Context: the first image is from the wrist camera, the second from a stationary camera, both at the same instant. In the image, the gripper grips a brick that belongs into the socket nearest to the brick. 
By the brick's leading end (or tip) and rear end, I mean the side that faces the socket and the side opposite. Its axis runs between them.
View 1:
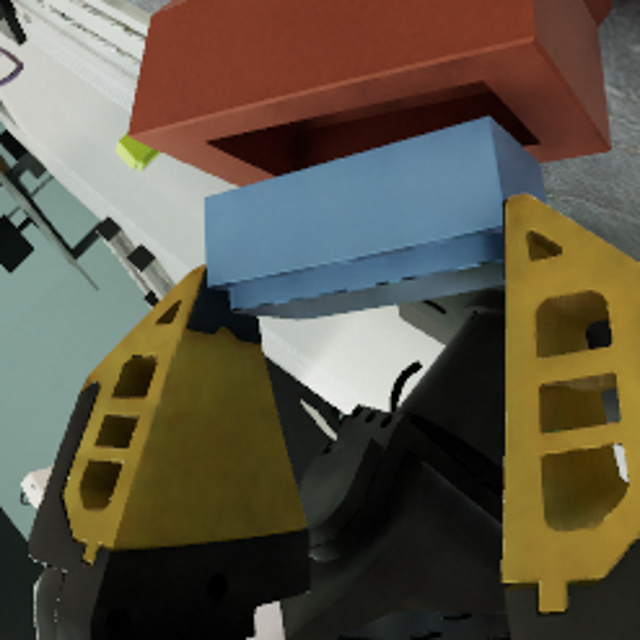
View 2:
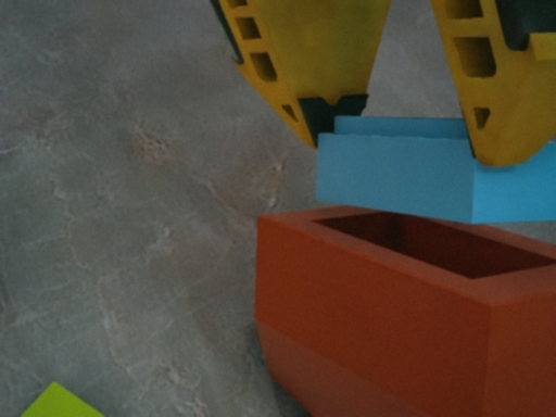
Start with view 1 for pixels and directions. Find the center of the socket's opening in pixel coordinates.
(369, 142)
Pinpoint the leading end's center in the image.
(370, 180)
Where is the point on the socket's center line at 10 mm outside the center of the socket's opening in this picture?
(367, 188)
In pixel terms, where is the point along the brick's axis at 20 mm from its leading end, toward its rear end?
(380, 276)
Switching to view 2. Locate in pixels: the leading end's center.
(431, 209)
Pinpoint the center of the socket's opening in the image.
(428, 240)
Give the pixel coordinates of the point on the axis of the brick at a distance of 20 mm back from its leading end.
(435, 134)
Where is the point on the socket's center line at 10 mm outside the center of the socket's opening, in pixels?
(431, 203)
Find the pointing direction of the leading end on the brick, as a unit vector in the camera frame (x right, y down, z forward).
[-0.03, 1.00, 0.09]
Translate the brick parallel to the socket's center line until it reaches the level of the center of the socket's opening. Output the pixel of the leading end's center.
(429, 239)
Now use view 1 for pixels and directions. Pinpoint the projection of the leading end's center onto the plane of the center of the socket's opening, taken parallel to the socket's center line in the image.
(372, 143)
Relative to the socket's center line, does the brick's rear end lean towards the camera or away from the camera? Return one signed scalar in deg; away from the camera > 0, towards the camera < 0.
0
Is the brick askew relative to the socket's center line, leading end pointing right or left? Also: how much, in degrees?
Left, 7°
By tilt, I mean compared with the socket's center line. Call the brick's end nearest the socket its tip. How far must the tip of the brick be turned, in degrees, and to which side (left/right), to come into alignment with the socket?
7 degrees, right
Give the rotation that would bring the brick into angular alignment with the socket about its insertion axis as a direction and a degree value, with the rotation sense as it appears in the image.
anticlockwise 2 deg
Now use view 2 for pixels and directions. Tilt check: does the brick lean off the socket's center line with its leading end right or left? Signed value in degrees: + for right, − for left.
1
